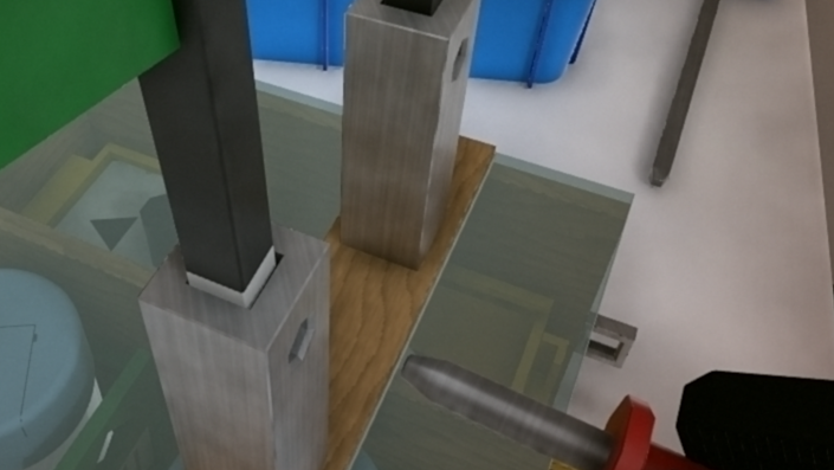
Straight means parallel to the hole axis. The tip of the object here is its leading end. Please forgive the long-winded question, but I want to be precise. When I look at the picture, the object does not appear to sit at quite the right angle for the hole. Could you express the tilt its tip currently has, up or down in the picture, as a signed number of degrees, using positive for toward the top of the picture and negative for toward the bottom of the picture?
+3°
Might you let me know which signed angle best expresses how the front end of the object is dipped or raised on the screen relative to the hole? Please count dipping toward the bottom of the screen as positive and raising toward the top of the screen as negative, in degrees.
-3°
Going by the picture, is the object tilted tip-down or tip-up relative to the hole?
tip-up
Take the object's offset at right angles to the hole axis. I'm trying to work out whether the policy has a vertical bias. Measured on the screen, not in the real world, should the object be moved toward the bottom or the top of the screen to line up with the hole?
Bottom
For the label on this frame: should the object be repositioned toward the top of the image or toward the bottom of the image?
Bottom
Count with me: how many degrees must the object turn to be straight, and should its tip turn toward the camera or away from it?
4 degrees, away from the camera.
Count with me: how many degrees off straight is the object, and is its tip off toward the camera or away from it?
4 degrees, toward the camera.
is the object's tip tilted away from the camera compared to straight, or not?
no
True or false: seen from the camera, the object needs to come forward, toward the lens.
False
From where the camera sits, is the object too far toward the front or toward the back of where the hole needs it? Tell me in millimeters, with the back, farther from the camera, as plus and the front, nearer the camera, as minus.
-4.3 mm
